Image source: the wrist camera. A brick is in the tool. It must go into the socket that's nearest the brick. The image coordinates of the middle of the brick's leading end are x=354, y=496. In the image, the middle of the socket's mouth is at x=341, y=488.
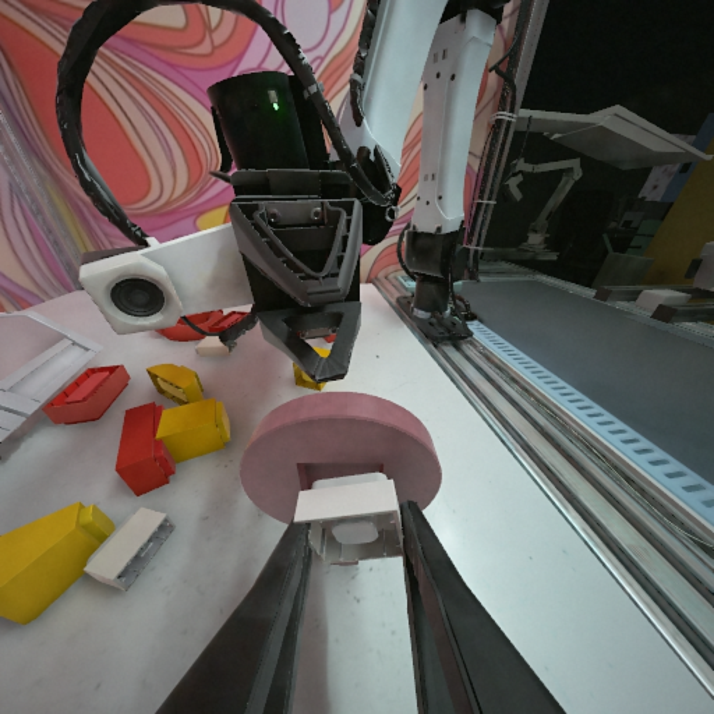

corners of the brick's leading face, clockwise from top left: x=309, y=480, x=385, y=470, x=394, y=511, x=329, y=518
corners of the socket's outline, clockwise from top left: x=296, y=463, x=384, y=463, x=378, y=509, x=304, y=509
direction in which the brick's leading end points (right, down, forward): [-0.01, -0.52, 0.86]
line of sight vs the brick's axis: 61 degrees
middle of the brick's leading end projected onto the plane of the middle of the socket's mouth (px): x=355, y=482

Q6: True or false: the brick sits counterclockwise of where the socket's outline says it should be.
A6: True.

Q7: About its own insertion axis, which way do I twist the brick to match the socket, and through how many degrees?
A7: Clockwise, through 12 degrees.

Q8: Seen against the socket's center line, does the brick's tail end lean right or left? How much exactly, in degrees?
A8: 0 degrees

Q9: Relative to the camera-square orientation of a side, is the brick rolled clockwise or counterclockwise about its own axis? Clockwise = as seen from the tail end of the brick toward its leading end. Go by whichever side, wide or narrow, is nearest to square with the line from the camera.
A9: counterclockwise

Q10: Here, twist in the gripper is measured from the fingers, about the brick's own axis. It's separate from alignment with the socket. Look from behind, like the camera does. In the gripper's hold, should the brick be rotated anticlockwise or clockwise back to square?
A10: It should be rotated clockwise by 12 degrees.

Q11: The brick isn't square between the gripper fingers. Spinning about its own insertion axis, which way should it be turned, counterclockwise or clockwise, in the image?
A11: clockwise

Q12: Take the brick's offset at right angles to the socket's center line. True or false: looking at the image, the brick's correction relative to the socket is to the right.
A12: False

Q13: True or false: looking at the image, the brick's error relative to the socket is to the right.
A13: True

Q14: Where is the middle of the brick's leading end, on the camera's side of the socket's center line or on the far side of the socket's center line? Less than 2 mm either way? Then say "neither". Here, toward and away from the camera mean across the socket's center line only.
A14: camera's side

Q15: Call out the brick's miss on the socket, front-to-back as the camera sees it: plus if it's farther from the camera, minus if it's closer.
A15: -4.5 mm
